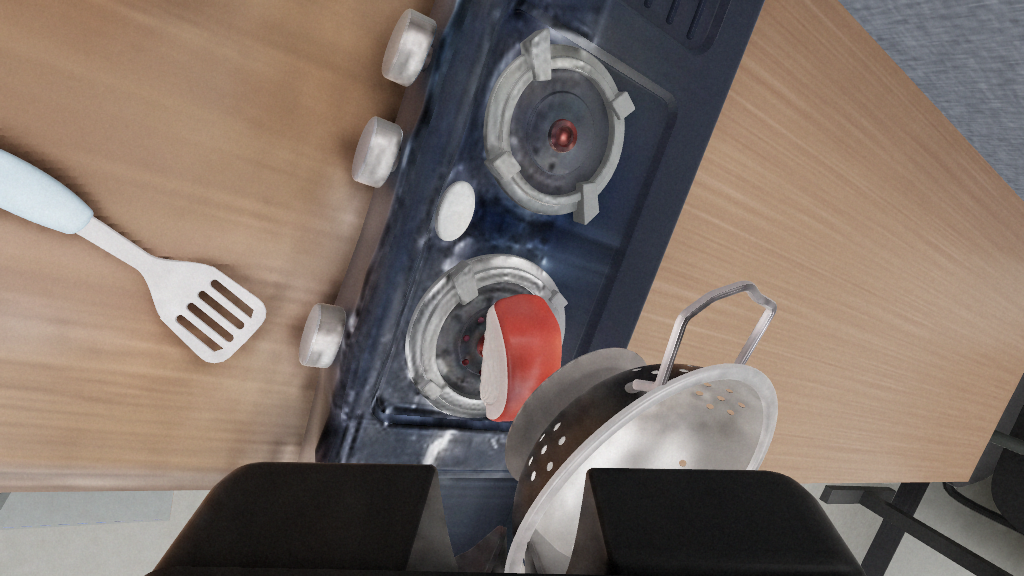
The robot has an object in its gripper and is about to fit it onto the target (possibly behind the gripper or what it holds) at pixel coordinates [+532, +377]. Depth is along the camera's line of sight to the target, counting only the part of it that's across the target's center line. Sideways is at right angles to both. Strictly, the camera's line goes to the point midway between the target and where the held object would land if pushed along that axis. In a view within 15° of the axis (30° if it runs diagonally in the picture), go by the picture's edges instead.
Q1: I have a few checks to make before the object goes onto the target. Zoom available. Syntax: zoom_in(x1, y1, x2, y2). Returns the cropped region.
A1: zoom_in(460, 320, 700, 560)
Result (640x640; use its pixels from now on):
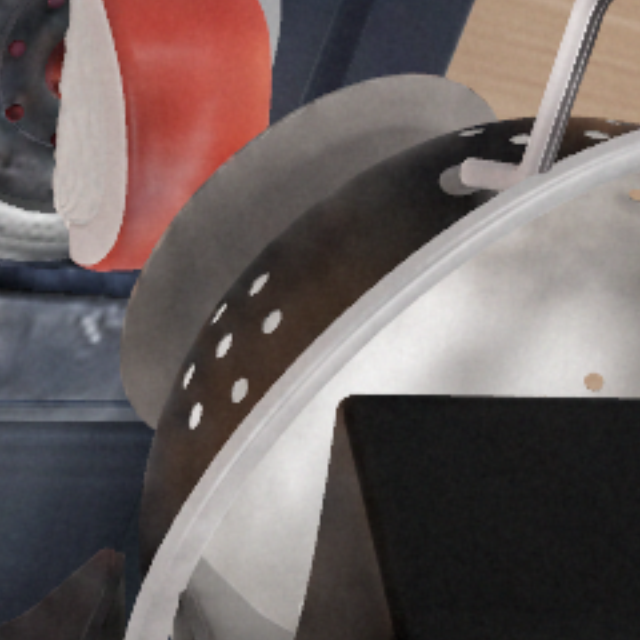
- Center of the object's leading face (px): (321,265)
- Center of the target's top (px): (193,152)
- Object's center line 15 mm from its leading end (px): (391,346)
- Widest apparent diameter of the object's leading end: 464 px
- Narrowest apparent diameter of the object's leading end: 264 px
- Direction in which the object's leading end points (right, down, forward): [-0.47, -0.47, 0.75]

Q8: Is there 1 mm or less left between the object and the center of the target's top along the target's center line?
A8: No
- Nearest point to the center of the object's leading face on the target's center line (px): (344,283)
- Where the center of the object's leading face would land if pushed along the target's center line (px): (172,135)

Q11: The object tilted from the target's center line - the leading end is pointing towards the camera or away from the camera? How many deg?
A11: 9.2° towards

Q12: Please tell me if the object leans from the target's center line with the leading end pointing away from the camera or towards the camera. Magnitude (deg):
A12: 9.2° towards

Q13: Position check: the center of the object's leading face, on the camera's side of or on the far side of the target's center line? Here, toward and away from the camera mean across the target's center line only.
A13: Camera's side

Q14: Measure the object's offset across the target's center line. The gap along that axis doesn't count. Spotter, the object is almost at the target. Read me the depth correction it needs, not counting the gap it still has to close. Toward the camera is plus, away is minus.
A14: -5.6 mm

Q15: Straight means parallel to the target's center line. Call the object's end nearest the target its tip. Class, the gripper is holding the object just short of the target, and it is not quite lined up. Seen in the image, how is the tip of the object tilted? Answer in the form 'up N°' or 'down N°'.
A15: up 7.2°
